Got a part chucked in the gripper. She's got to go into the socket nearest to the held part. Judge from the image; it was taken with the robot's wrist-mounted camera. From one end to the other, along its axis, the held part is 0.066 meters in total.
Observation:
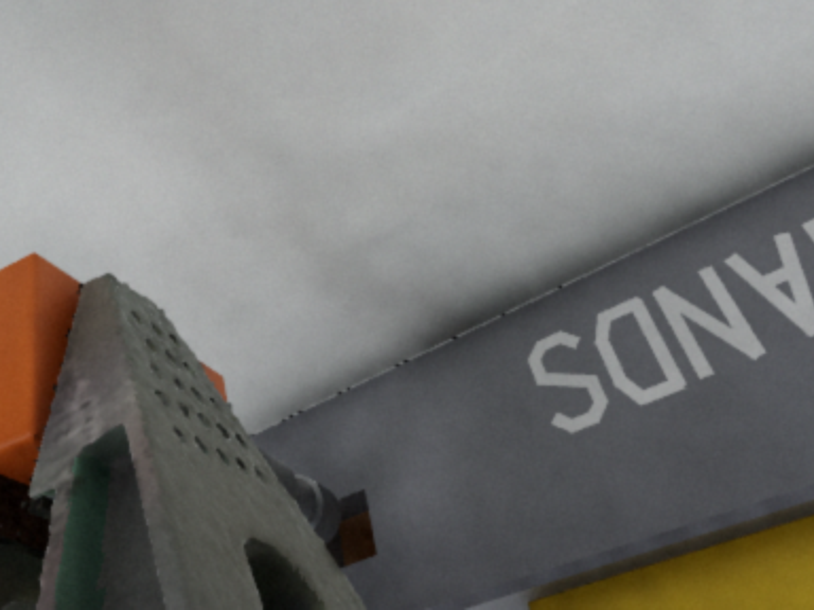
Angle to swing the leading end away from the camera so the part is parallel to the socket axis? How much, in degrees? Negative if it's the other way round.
-13
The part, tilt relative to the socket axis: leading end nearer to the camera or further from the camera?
further
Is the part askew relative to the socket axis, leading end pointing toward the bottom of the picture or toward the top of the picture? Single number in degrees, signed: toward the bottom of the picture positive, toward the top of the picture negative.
-1
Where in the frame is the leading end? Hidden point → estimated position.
(316, 516)
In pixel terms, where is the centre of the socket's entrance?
(344, 531)
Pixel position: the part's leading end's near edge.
(340, 529)
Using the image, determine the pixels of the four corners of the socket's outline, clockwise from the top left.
(314, 509), (365, 488), (377, 554), (323, 574)
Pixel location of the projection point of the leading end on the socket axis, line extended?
(315, 514)
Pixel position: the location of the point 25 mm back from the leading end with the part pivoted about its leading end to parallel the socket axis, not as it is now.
(197, 448)
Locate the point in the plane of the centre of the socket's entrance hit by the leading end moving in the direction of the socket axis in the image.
(346, 532)
